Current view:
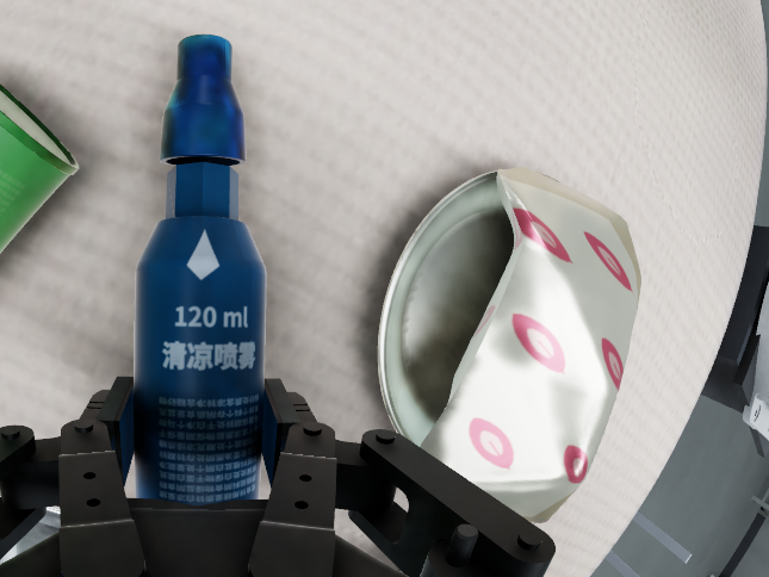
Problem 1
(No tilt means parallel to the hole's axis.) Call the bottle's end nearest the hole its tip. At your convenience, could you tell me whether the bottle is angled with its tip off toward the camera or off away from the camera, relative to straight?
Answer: Away
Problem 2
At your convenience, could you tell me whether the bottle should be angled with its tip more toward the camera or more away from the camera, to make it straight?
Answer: Toward
